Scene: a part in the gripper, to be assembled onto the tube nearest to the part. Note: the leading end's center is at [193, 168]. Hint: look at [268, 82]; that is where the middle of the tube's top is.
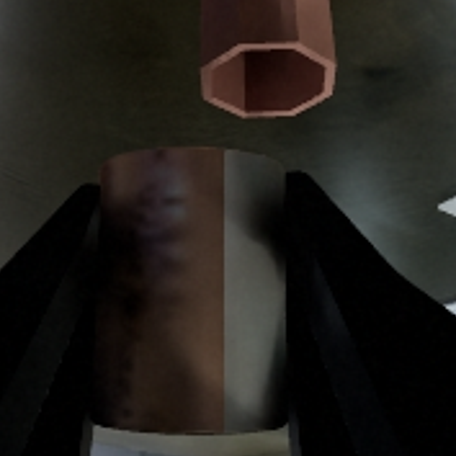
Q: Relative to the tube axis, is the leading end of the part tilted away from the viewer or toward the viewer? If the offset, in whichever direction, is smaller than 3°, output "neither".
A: toward

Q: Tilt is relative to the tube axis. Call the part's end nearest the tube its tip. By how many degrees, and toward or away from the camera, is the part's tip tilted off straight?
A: 14 degrees, toward the camera.

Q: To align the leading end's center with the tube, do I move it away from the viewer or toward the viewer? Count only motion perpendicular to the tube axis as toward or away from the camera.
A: toward

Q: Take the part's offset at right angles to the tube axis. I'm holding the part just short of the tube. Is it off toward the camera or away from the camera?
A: It's off away from the camera.

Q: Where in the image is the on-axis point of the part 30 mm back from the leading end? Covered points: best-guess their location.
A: [189, 384]

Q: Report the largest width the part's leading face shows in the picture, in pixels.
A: 186 px

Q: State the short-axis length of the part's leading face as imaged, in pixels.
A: 41 px

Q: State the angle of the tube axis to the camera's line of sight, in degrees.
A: 57°

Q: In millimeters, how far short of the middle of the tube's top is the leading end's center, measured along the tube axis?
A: 12.8 mm

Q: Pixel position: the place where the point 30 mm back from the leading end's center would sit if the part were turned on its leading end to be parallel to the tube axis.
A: [190, 379]

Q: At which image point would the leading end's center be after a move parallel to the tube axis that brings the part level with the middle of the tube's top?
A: [194, 91]
